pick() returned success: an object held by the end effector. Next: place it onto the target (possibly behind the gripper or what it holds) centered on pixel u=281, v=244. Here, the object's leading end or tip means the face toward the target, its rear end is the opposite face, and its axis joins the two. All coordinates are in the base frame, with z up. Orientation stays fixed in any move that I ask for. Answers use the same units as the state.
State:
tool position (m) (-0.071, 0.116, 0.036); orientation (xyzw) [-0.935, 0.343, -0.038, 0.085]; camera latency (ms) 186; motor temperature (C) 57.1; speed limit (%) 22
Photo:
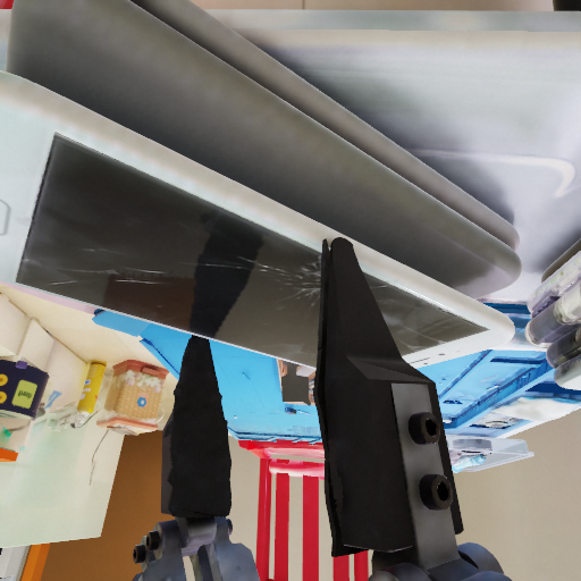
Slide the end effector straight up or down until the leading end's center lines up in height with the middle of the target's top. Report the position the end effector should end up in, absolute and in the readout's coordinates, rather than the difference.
(-0.071, 0.116, 0.022)
